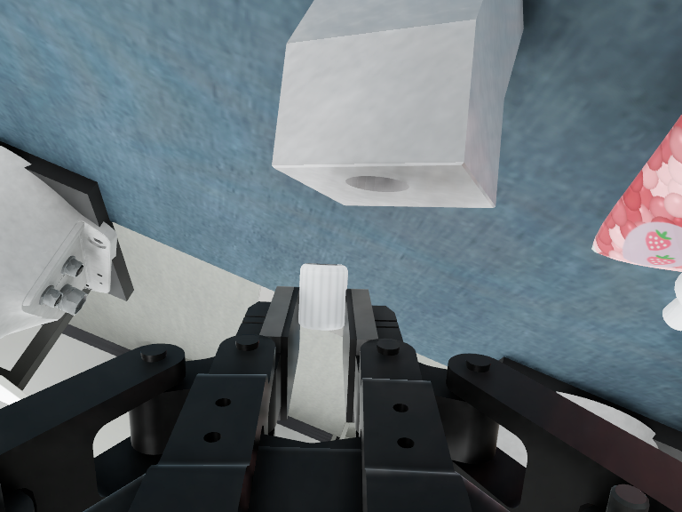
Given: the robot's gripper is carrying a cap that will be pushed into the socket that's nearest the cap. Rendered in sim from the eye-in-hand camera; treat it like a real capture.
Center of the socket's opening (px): (377, 184)
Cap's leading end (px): (324, 264)
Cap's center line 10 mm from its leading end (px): (322, 298)
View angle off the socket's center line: 77°
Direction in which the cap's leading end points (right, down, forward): [0.04, -1.00, -0.01]
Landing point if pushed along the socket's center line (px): (333, 182)
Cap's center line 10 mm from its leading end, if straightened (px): (320, 298)
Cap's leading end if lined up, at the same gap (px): (368, 268)
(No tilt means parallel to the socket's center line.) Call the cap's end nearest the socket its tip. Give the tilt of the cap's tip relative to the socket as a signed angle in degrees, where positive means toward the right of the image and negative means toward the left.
-4°
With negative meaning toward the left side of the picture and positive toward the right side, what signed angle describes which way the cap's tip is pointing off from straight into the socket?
-4°
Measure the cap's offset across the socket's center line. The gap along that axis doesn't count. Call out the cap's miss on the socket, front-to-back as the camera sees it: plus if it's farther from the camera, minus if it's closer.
+2.9 mm
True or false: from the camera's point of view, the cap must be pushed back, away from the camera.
False
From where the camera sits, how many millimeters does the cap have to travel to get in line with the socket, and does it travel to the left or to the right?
12.8 mm, to the right
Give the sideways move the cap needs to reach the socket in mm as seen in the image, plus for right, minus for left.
+12.8 mm
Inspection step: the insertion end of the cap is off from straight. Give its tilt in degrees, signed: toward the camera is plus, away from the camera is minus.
6°
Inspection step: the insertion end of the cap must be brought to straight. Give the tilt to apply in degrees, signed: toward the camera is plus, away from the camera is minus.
-6°
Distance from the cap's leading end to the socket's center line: 13.1 mm
